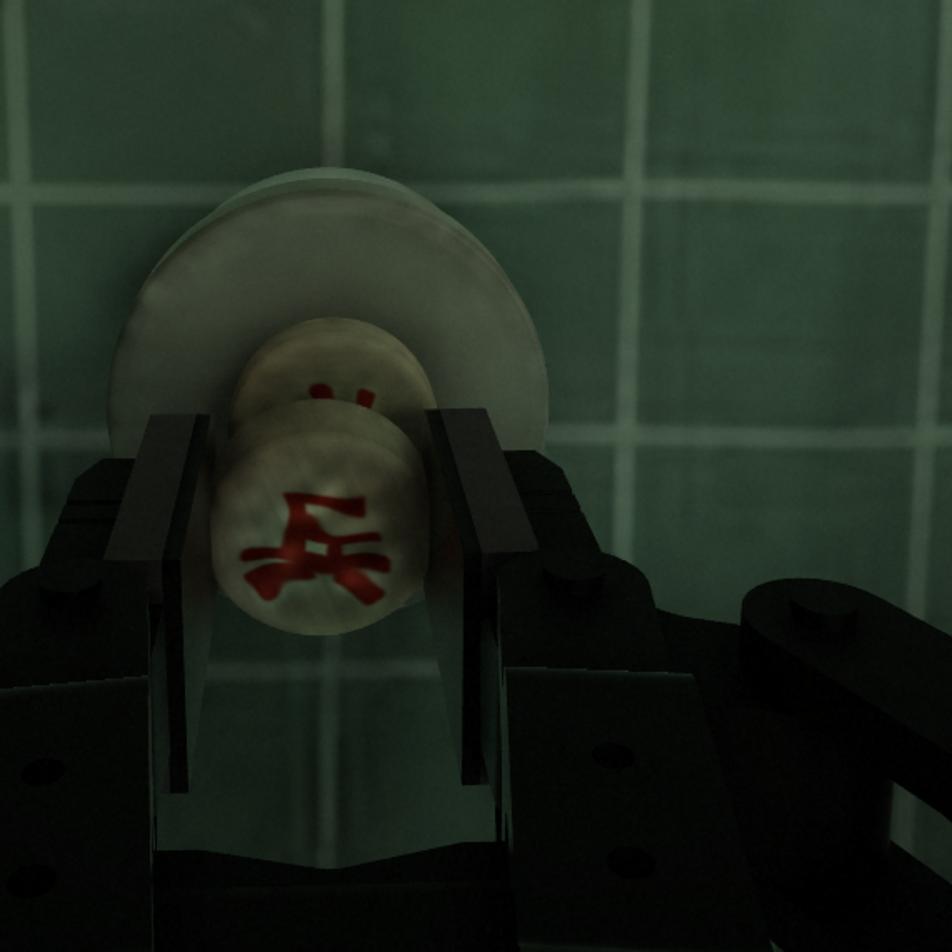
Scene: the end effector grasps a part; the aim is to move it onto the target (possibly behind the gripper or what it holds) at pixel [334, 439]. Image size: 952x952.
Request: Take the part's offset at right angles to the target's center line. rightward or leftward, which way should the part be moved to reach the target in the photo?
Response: rightward

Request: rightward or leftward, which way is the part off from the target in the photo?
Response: leftward

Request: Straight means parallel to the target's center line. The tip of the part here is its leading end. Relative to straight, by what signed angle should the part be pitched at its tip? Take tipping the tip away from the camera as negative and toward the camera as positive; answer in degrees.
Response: -11°

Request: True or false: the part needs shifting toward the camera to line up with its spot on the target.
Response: True

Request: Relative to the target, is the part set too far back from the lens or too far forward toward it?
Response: Too far back from the lens, 4 mm.

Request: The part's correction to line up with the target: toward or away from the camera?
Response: Toward
